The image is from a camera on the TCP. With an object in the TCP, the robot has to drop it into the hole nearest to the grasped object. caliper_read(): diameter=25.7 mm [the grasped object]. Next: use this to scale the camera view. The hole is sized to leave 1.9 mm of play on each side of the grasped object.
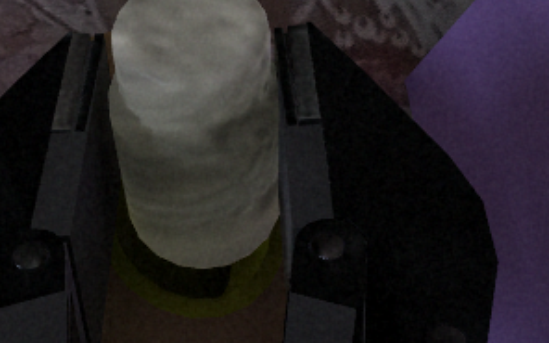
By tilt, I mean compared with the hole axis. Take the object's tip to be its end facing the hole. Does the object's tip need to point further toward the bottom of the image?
No

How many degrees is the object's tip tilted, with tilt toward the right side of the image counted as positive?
24°
